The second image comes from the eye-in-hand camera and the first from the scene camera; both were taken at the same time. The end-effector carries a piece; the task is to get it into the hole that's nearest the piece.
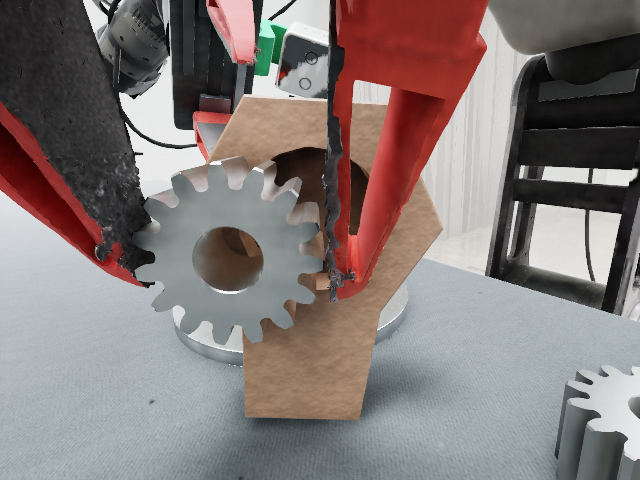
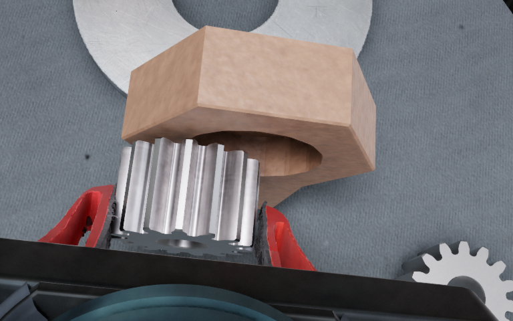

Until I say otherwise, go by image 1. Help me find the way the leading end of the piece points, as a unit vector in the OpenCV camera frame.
[-0.01, -0.27, 0.96]

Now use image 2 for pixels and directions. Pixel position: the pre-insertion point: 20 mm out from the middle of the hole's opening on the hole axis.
(247, 219)

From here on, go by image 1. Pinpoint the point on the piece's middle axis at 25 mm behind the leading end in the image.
(228, 260)

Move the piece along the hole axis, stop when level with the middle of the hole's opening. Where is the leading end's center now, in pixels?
(250, 229)

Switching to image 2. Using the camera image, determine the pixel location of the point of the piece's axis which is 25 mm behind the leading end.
(182, 242)

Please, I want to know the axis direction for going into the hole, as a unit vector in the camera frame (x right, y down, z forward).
[0.07, -0.95, 0.30]

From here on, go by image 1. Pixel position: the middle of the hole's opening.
(311, 222)

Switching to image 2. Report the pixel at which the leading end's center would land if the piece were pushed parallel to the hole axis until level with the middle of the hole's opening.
(193, 151)

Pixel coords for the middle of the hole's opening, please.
(252, 155)

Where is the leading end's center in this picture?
(192, 160)

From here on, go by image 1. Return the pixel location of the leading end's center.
(248, 231)

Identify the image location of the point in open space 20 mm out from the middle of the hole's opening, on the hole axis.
(311, 241)

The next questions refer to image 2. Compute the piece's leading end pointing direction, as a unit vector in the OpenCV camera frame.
[0.08, -0.95, 0.30]
